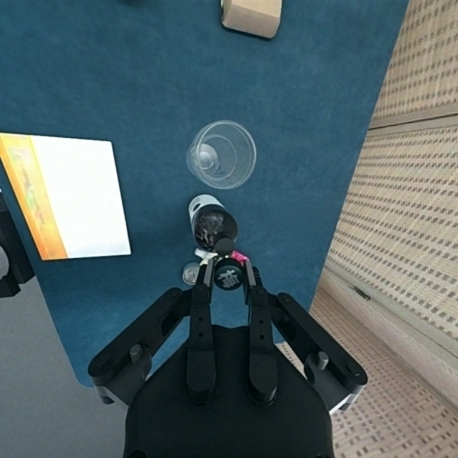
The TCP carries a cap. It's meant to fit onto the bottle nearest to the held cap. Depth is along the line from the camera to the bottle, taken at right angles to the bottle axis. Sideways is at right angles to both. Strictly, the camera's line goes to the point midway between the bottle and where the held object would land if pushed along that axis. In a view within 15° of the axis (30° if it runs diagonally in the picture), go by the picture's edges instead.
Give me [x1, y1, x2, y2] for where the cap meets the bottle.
[170, 200, 270, 300]
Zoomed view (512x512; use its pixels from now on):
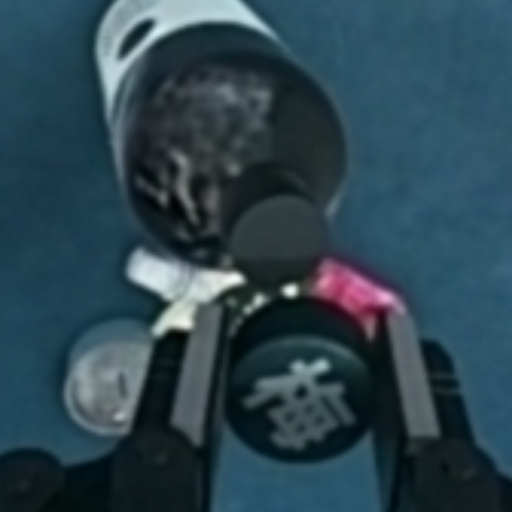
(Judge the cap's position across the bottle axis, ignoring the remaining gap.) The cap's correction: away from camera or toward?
Toward the camera.
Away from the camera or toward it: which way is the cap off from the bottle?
away
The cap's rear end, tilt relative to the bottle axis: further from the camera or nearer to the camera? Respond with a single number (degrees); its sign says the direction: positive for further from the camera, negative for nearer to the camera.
-6.1
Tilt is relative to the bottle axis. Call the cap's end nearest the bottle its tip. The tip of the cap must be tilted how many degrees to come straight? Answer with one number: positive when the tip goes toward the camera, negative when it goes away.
+6.1°
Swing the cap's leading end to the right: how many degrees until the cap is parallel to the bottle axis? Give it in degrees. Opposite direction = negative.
-13.8
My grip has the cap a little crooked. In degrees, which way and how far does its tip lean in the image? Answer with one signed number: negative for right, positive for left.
-13.8°
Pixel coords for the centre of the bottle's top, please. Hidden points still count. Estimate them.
(280, 243)
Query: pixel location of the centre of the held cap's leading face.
(300, 357)
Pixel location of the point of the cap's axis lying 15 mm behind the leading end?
(300, 404)
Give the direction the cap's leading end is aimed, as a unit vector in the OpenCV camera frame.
[-0.01, -0.36, 0.93]
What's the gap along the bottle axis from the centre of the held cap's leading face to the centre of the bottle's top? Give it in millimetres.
28.0 mm
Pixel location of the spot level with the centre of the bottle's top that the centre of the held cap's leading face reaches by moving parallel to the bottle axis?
(268, 287)
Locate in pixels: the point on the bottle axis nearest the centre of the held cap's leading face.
(314, 308)
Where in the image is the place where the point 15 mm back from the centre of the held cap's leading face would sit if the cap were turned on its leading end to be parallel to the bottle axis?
(321, 403)
